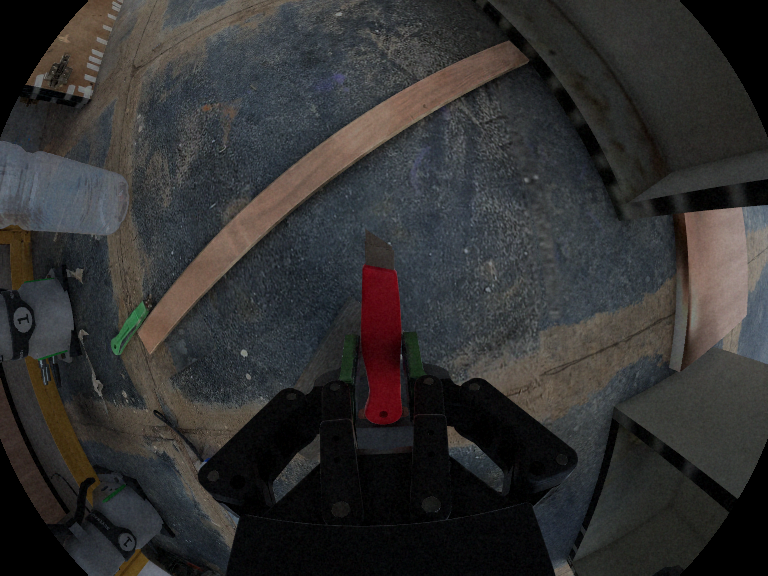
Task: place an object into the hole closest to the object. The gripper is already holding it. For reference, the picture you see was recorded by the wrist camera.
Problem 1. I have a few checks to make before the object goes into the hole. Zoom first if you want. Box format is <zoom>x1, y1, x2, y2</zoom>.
<zoom>300, 290, 470, 460</zoom>
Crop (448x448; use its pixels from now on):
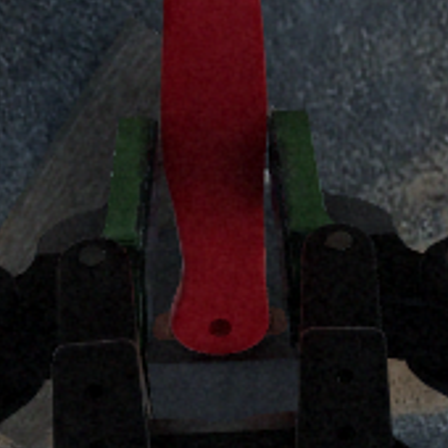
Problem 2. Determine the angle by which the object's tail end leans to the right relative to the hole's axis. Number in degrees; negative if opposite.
+1
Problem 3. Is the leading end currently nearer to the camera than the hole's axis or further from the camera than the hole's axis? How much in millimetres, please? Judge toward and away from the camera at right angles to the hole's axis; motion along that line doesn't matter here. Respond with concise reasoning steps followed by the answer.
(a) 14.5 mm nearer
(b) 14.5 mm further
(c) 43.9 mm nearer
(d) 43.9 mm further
Leading end at [220, 345], hole at [219, 323]
Gap along the axis ≈ 0.9 mm
Pushed straight in, it lands at [220, 348]
Its miss has a component of 25.3 px nearer to the camera
Scale that way ≈ 1.75 px/mm
Offset = 25.3 / 1.75 = 14.5 mm
=> a
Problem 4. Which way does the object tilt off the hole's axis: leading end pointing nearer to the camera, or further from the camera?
Further
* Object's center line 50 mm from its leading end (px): [215, 221]
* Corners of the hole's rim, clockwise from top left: [167, 314], [272, 309], [275, 331], [164, 336]
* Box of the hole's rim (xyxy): [164, 309, 275, 336]
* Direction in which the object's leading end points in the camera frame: [0.02, 0.88, 0.47]
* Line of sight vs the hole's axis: 60 degrees
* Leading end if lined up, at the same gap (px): [219, 320]
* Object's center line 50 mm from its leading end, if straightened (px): [208, 178]
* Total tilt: 23 degrees
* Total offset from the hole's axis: 14.5 mm
